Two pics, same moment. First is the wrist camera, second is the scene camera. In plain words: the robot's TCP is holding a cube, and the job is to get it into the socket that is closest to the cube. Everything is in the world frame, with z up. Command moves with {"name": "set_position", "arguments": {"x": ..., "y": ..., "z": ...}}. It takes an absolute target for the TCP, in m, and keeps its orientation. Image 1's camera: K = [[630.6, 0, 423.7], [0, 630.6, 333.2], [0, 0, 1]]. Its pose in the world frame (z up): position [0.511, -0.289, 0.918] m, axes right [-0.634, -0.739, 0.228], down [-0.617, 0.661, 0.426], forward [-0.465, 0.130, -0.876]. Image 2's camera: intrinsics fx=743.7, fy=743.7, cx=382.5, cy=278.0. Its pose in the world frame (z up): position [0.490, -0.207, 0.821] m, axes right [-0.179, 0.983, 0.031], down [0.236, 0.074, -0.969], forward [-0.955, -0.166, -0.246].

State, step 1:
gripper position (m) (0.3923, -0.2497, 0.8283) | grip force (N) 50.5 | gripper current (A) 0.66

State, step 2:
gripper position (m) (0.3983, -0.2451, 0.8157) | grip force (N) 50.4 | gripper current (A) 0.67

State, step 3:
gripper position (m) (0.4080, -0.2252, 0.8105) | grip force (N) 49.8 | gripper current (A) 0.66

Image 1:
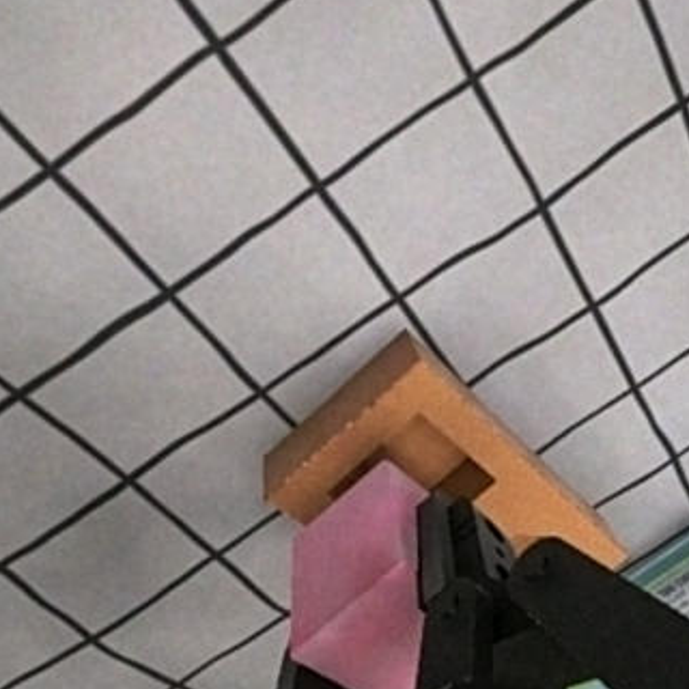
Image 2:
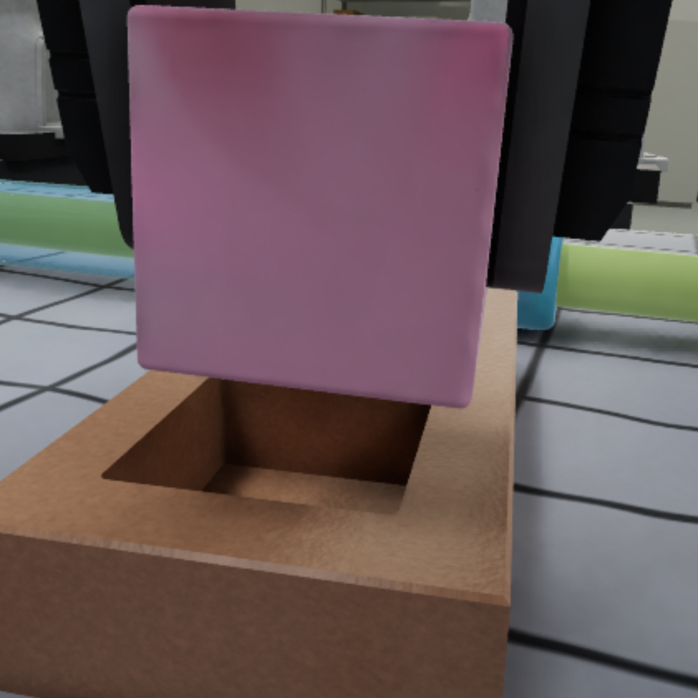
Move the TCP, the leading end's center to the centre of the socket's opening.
{"name": "set_position", "arguments": {"x": 0.3997, "y": -0.2334, "z": 0.7934}}
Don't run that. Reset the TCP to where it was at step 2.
{"name": "set_position", "arguments": {"x": 0.3983, "y": -0.2451, "z": 0.8157}}
